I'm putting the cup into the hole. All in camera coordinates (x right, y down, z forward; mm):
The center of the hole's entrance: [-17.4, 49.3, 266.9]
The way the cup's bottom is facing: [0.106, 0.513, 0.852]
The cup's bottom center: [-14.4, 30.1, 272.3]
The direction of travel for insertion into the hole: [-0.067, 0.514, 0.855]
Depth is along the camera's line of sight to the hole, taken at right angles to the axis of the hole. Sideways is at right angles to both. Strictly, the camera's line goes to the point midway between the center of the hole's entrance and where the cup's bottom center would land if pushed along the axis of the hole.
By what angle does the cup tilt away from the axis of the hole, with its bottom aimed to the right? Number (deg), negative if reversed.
10

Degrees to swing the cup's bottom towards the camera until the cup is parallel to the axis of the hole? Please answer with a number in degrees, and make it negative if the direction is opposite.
0

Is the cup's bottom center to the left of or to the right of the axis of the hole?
right

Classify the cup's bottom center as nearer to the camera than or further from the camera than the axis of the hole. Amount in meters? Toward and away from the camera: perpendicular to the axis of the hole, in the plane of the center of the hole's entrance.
0.0192 m further
